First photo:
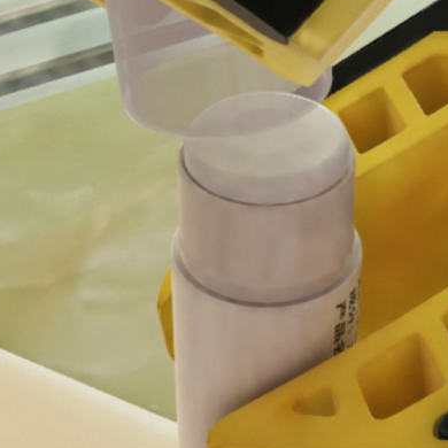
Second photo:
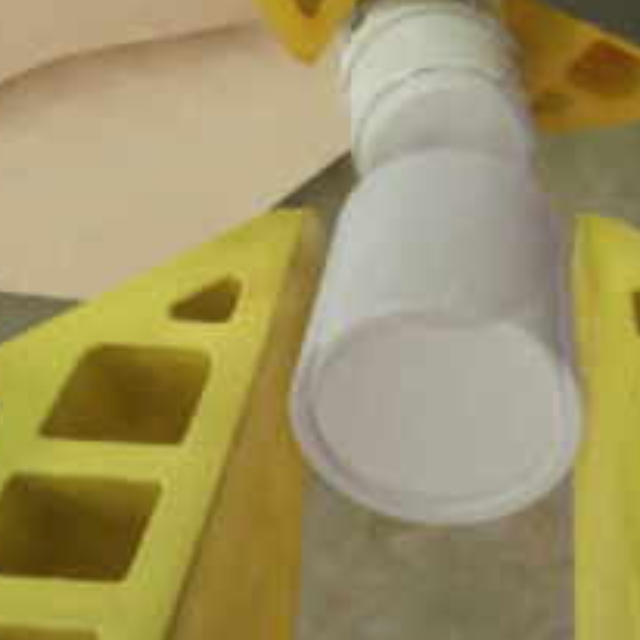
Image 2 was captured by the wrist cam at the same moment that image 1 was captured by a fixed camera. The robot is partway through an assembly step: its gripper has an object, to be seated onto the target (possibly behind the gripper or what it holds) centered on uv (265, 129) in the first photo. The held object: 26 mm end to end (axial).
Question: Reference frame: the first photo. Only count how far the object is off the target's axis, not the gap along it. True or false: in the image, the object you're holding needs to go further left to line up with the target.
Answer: False
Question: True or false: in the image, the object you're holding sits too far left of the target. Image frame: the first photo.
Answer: True
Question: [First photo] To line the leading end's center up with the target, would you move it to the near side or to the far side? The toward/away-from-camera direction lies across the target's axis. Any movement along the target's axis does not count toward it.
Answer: Far side
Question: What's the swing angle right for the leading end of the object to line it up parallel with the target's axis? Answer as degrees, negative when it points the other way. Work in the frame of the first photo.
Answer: -5
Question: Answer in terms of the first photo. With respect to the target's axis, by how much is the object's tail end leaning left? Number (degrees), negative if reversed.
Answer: +5
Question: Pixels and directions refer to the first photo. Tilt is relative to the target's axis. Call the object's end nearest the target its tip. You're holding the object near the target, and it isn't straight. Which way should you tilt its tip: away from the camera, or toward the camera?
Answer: away
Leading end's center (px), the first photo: [226, 90]
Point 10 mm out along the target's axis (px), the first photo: [264, 61]
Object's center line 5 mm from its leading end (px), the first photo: [222, 52]
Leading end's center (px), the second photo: [449, 246]
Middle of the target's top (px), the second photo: [446, 162]
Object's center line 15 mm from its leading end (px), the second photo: [441, 336]
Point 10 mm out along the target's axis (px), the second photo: [454, 210]
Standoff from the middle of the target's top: 8.3 mm
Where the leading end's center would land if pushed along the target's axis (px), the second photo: [443, 204]
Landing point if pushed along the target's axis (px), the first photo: [228, 146]
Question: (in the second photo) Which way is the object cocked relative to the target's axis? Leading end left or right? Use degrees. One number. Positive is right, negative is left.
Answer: +8
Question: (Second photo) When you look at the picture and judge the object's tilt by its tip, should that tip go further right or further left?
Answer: The tip should go further left.
